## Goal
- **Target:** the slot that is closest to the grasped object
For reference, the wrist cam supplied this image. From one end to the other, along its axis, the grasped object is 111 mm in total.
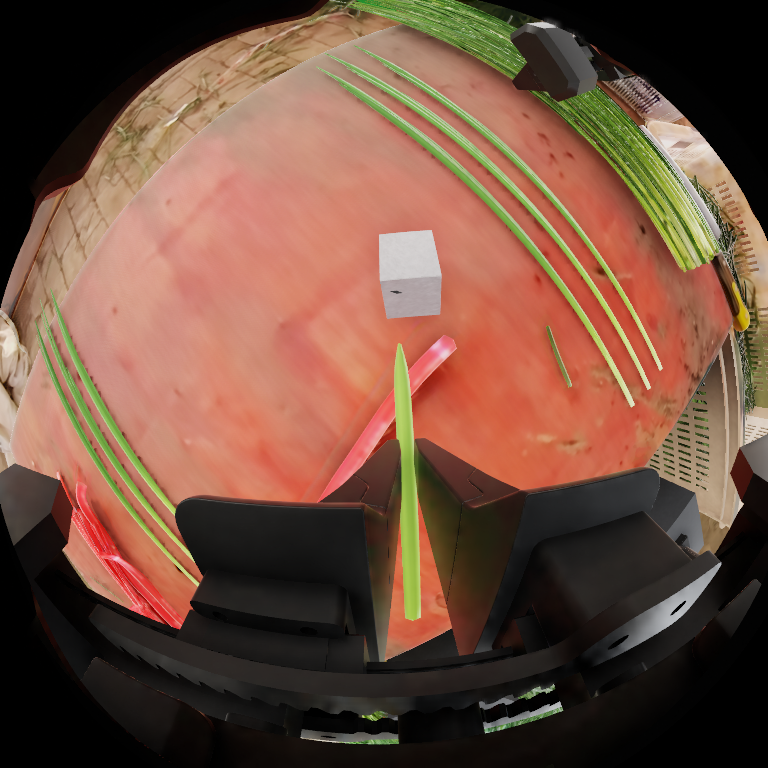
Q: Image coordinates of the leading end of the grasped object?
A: (399, 343)
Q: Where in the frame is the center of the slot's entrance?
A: (396, 292)
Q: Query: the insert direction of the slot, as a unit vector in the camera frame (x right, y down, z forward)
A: [-0.02, -0.89, 0.45]
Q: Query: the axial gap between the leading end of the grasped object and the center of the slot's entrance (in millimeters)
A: 29.2
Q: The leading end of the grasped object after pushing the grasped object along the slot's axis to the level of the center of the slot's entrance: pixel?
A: (396, 295)
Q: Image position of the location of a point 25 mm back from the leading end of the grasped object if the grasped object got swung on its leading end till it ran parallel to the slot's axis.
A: (402, 394)
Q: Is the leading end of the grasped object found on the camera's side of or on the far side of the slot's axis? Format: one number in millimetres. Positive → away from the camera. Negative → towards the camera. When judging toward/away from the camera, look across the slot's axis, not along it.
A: 2.1
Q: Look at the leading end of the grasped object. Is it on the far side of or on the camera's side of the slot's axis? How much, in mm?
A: 2.1 mm to the far side
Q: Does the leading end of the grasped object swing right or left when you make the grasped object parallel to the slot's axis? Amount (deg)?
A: 1 degree right
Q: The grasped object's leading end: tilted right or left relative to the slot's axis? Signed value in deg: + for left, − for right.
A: 1
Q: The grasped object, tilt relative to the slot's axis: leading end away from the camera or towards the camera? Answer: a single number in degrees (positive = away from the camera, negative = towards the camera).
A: 0
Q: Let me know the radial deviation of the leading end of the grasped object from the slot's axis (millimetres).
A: 2.1
